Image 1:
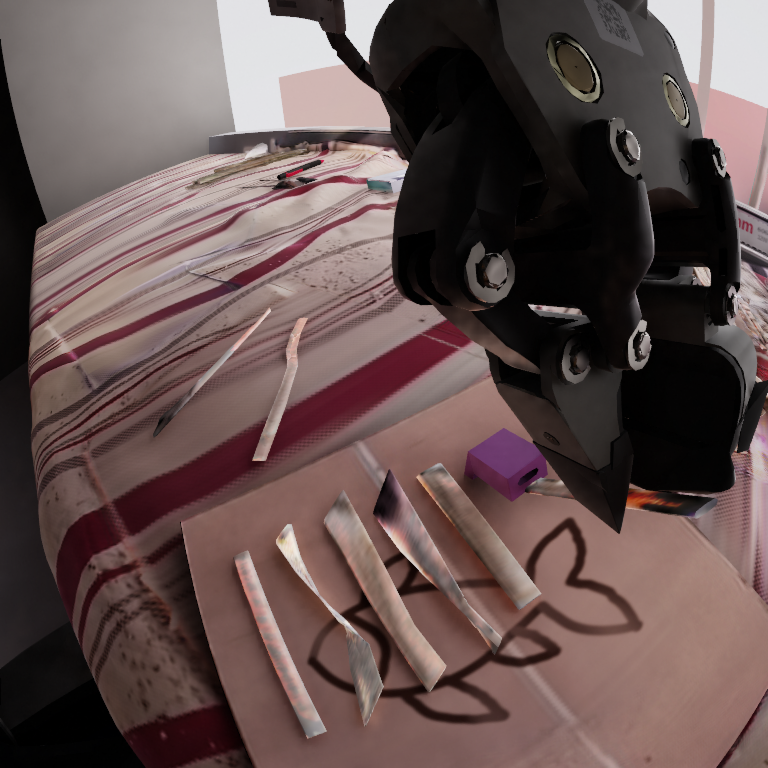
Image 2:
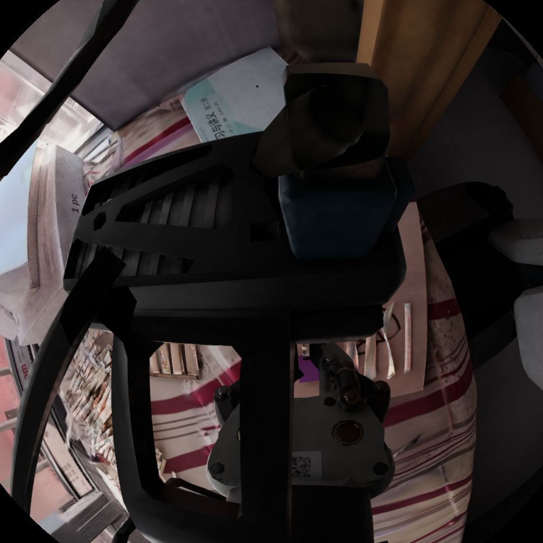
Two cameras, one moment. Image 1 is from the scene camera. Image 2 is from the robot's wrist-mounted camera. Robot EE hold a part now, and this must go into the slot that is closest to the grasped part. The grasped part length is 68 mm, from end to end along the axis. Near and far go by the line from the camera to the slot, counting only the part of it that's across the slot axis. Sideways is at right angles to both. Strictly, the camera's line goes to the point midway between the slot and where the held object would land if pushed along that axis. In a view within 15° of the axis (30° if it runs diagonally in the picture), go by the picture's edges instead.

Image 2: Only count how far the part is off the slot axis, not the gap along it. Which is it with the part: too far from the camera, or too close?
Too far from the camera, 3 mm.
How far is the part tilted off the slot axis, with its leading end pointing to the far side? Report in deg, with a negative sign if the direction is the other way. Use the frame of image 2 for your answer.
23
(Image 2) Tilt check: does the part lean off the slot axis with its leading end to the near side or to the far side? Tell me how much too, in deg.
23° to the far side
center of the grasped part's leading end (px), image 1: (533, 485)
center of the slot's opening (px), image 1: (528, 476)
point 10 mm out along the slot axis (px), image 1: (547, 489)
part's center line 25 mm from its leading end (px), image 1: (583, 493)
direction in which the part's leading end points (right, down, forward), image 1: [-0.29, 0.11, 0.95]
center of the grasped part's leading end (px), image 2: (307, 354)
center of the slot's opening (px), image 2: (308, 358)
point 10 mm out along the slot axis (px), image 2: (307, 349)
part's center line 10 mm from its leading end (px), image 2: (307, 349)
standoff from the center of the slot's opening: 2 mm
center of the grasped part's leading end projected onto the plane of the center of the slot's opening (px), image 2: (307, 356)
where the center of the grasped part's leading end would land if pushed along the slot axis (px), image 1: (528, 482)
